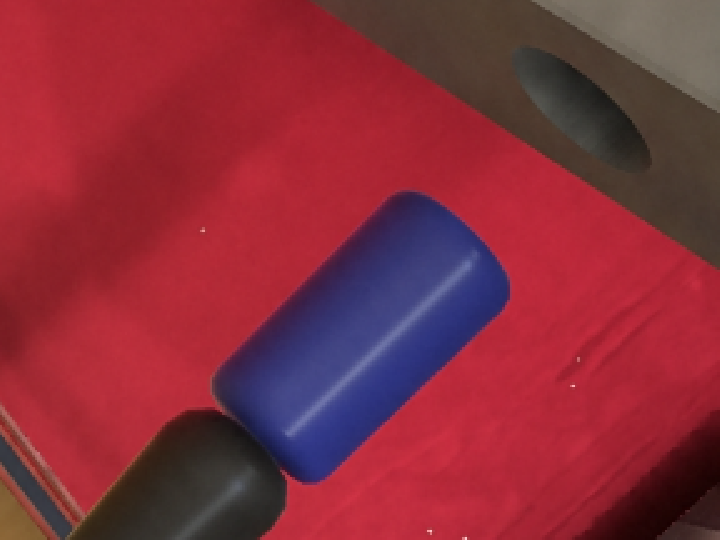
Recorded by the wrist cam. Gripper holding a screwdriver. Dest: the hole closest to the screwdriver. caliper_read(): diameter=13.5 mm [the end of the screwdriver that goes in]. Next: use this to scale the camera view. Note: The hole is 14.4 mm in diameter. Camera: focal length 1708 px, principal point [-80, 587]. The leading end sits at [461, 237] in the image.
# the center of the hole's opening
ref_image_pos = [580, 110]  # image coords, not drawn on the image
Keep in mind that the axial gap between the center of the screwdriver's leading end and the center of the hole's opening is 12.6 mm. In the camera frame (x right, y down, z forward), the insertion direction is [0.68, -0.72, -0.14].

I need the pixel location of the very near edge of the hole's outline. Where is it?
[601, 88]
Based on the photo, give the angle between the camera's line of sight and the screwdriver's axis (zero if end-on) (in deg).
78°
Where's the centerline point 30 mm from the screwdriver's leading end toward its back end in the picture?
[203, 493]
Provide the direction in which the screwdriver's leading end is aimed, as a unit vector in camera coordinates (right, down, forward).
[0.69, -0.71, -0.14]
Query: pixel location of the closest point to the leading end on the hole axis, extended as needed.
[466, 227]
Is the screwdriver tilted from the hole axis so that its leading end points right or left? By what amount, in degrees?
right, 1°
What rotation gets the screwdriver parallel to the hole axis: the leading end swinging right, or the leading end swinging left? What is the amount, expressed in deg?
left, 1°
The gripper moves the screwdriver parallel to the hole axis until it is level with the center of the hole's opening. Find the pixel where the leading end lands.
[572, 123]
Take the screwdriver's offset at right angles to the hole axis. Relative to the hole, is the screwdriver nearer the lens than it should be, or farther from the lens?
Farther
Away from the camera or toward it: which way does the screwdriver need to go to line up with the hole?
toward
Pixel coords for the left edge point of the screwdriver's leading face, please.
[403, 182]
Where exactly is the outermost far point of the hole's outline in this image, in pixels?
[561, 130]
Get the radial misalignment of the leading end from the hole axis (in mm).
4 mm
